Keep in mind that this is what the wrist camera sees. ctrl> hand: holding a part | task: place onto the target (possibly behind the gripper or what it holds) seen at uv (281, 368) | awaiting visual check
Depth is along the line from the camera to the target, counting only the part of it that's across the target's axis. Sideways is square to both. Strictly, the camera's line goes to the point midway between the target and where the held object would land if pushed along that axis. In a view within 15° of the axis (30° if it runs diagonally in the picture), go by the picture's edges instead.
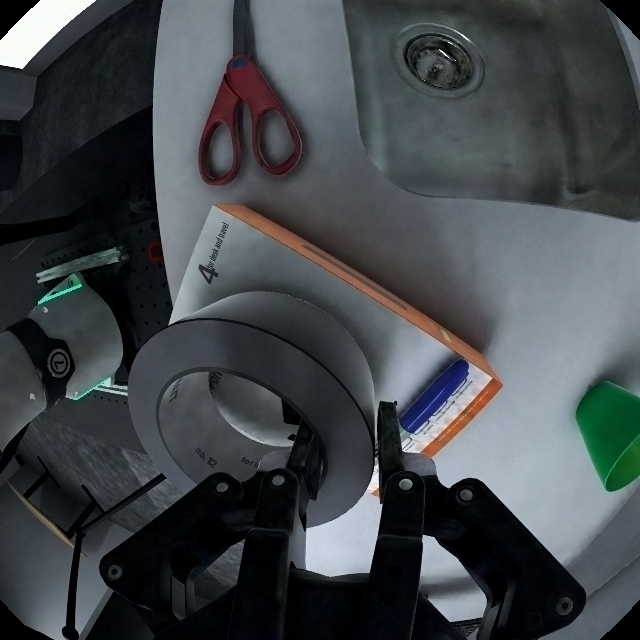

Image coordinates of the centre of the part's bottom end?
[268, 394]
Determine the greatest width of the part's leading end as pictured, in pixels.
203
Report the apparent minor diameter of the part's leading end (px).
167
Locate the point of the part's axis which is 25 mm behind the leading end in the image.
[253, 419]
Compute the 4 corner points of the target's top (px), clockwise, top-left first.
[212, 203], [457, 352], [336, 479], [154, 373]
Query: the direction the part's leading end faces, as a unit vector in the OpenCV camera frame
[0.15, -0.28, 0.95]
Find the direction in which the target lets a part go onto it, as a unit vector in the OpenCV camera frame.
[0.15, -0.34, 0.93]
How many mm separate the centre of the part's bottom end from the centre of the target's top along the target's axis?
12 mm
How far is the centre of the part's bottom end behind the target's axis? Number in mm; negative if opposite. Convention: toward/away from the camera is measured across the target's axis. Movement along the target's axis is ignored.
12
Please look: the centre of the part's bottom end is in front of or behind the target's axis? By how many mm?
12 mm behind
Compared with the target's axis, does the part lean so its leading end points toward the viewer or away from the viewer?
Away
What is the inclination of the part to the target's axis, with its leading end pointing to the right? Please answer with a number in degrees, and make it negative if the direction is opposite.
2
